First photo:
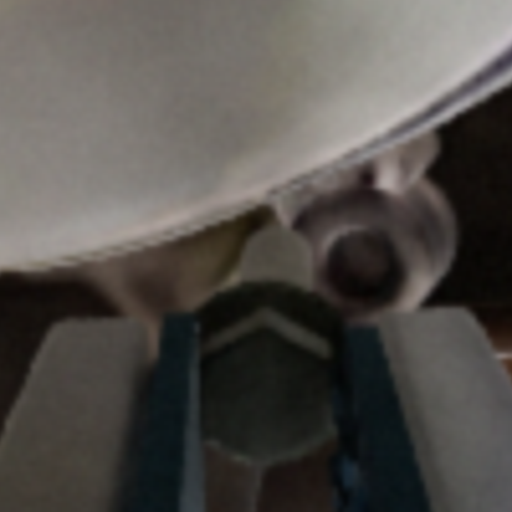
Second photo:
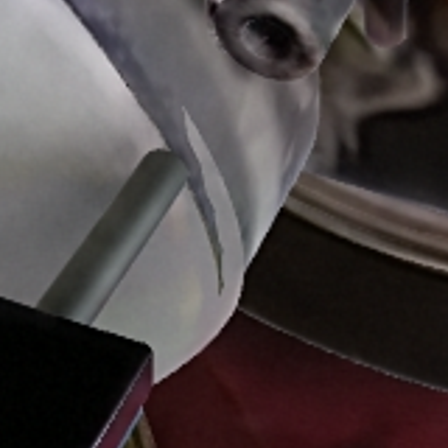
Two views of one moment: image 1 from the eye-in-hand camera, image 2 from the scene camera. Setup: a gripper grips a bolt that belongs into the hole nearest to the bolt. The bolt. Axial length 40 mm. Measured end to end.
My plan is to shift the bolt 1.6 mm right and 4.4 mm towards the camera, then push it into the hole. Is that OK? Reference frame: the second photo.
No. Swing the bolt's back end 11.4° away from the camera, pivoting on its leading end. Then make that move, and push it straight in.
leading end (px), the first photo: (277, 257)
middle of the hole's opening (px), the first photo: (355, 262)
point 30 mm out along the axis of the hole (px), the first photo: (296, 314)
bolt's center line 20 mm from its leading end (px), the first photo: (272, 316)
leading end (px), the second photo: (167, 166)
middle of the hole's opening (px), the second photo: (265, 40)
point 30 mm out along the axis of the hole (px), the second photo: (152, 214)
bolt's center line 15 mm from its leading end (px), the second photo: (111, 247)
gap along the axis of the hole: 20.8 mm
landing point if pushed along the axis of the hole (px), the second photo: (242, 52)
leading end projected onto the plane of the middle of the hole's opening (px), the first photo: (320, 229)
